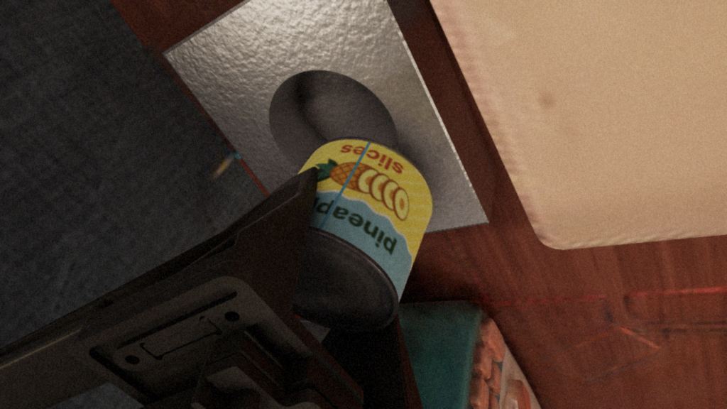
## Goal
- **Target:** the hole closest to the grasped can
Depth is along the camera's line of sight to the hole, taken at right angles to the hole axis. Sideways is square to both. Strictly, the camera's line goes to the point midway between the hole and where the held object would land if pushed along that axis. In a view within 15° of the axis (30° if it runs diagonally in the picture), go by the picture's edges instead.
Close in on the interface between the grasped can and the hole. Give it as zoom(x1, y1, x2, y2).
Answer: zoom(190, 60, 510, 380)
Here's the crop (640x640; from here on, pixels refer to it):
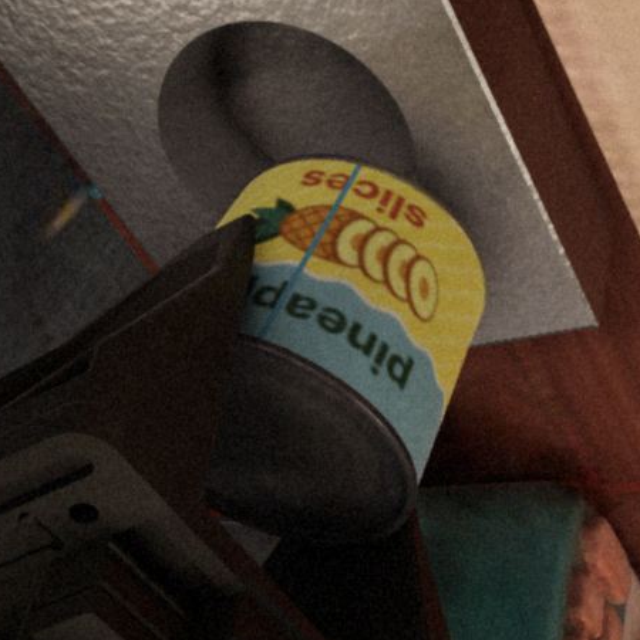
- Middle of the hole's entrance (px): (282, 151)
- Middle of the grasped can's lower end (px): (354, 266)
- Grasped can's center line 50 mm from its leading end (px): (271, 429)
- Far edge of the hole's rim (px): (241, 237)
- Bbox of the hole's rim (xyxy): [157, 20, 416, 257]
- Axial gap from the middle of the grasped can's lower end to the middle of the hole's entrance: 13.6 mm
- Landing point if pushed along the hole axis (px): (371, 231)
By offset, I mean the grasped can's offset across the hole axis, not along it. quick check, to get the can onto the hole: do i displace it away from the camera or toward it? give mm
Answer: toward the camera, 8.2 mm
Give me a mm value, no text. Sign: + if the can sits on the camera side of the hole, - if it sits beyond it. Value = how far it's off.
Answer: -8.2
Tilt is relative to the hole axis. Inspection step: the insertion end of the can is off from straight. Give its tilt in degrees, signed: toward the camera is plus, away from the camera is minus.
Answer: 3.2°
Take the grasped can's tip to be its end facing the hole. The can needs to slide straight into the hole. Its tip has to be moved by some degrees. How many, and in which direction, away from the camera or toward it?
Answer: 3.2 degrees, away from the camera.
